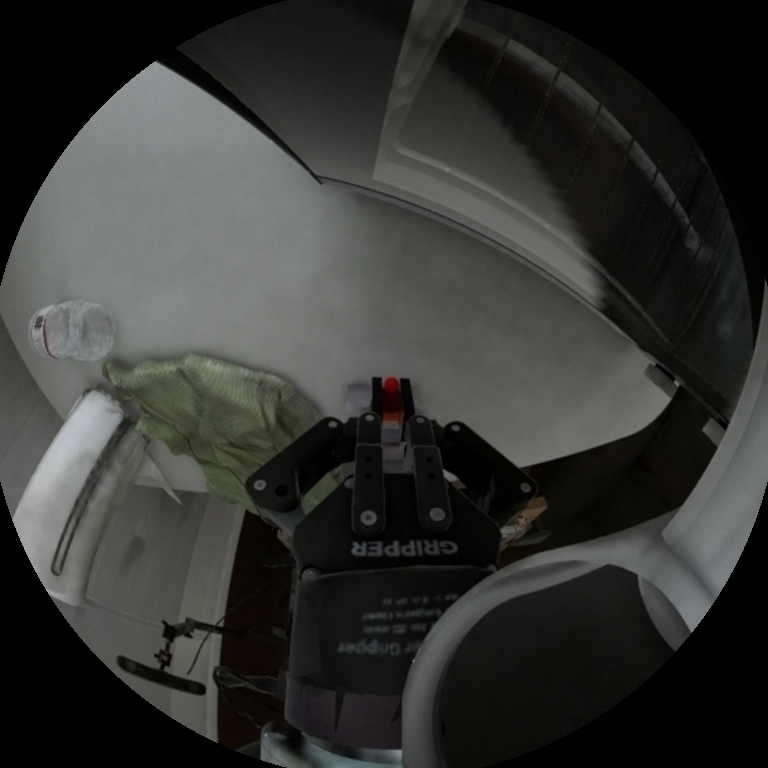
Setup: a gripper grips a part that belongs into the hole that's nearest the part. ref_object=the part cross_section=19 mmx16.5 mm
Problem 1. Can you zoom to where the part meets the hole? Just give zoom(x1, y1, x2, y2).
zoom(330, 350, 450, 470)
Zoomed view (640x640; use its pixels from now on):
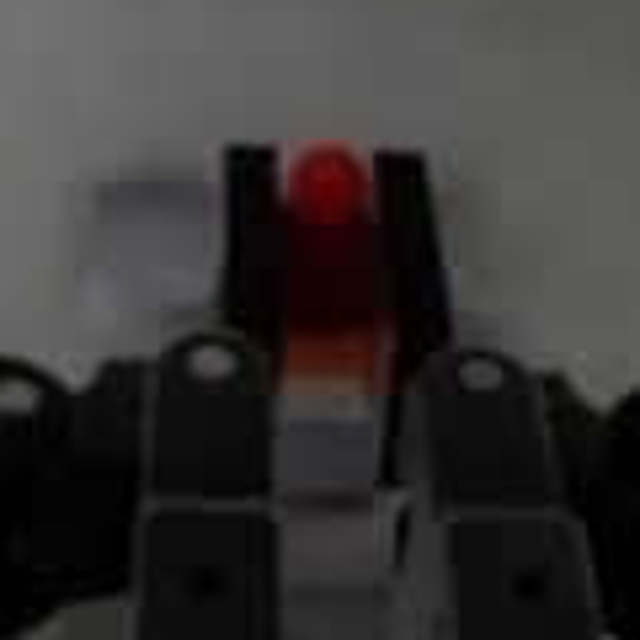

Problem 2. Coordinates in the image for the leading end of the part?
(311, 347)

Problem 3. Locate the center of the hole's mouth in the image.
(320, 466)

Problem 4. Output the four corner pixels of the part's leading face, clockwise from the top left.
(240, 307), (375, 310), (386, 389), (242, 386)

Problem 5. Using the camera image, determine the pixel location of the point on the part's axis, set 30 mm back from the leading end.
(331, 154)

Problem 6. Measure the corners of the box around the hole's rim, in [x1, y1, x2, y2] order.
[248, 419, 395, 515]

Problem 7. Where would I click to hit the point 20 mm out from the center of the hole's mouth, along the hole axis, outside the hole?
(331, 370)

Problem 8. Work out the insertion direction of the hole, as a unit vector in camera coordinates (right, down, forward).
[-0.06, 0.77, 0.64]

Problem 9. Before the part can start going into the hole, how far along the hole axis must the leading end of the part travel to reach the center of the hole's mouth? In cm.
2.4 cm

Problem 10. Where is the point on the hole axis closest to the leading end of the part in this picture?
(333, 350)

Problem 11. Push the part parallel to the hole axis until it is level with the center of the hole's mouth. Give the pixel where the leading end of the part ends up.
(300, 463)
